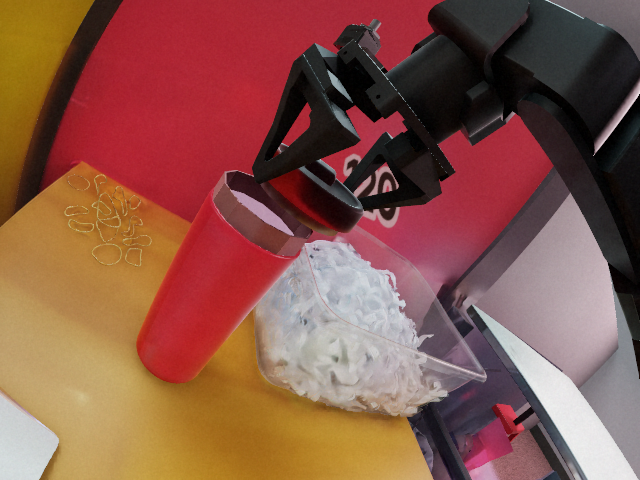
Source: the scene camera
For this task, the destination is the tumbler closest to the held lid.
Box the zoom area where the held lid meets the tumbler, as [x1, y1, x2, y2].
[200, 120, 390, 310]
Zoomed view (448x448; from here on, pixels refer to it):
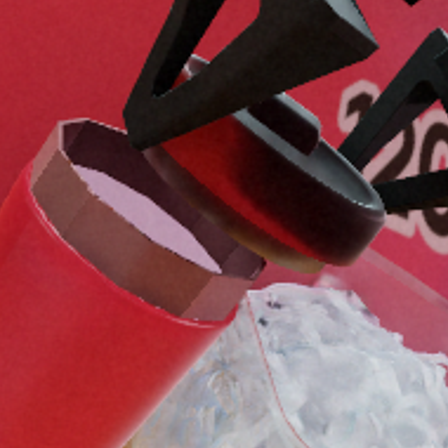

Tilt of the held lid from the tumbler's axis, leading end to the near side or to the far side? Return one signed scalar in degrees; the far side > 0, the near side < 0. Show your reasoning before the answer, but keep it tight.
If it were straight, the held lid would be seen about 75° from end-on
It's seen about 76° from end-on
Its top leans 76 - 75 = 1° to the far side, so its leading end points to the near side
Final answer: -1
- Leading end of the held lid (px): (232, 197)
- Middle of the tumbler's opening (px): (164, 194)
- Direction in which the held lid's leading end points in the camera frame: [-0.60, 0.74, 0.30]
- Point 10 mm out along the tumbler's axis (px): (182, 168)
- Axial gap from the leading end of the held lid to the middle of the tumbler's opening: 9.6 mm
